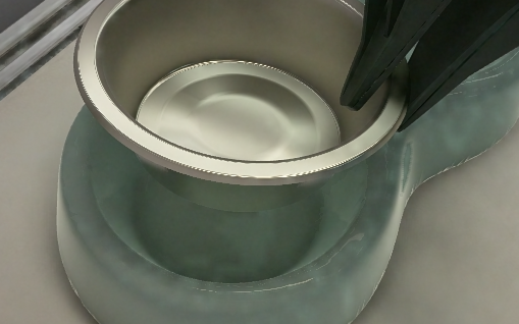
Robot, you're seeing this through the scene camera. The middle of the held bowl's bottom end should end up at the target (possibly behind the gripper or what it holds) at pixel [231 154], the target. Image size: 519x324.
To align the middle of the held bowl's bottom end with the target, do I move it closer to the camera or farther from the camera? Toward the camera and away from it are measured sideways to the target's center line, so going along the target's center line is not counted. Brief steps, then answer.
Leading end at (239, 129), target at (231, 154)
Gap along the axis ≈ 7.9 mm
Pushed straight in, it lands at (238, 139)
Its miss has a component of 14.9 px farther from the camera
Scale that way ≈ 1.8 px/mm
Offset = 14.9 / 1.8 = 8.3 mm
Answer: Closer
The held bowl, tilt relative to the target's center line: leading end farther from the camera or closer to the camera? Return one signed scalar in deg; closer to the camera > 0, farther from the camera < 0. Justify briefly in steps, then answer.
If it were straight, the held bowl would be seen about 38° from end-on
It's seen about 45° from end-on
Its upper end leans 45 - 38 = 7° farther from the camera, so its leading end points closer to the camera
Answer: 7
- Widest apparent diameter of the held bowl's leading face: 214 px
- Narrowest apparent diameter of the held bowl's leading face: 153 px
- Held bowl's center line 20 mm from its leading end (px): (243, 96)
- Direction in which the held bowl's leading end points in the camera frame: [-0.14, 0.67, 0.73]
